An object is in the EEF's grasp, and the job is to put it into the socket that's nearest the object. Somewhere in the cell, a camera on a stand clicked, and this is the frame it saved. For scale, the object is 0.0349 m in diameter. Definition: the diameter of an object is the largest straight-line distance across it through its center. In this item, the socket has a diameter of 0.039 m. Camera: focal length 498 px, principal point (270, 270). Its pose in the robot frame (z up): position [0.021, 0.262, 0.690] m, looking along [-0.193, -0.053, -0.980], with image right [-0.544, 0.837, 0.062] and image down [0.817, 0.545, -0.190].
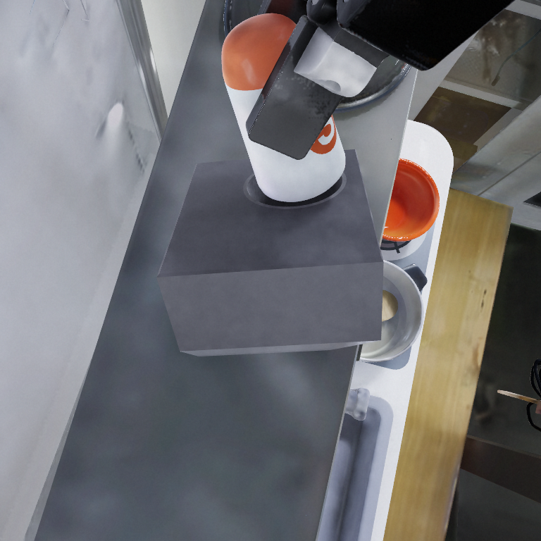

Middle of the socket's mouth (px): (294, 182)
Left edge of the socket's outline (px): (247, 187)
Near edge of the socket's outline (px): (295, 206)
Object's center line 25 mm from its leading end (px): (285, 120)
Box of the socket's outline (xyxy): [247, 161, 342, 206]
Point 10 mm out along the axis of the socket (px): (292, 159)
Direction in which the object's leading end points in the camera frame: [0.29, 0.63, 0.72]
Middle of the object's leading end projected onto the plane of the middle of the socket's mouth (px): (303, 190)
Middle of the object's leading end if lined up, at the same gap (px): (292, 166)
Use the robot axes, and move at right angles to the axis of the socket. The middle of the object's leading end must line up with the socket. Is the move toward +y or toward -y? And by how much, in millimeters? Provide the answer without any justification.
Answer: 5.7 mm -y
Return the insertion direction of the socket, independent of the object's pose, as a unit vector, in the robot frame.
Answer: [0.47, 0.49, -0.73]
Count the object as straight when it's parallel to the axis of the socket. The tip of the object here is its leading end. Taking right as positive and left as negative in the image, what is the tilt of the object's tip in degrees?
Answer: 11°
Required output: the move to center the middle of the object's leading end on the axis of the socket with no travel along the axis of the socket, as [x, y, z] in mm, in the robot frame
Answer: [-2.9, -5.7, -5.7]
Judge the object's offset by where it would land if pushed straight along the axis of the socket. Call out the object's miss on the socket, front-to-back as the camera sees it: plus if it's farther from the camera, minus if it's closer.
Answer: -7.7 mm
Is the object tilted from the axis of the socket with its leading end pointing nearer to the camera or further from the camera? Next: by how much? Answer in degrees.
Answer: 12° further
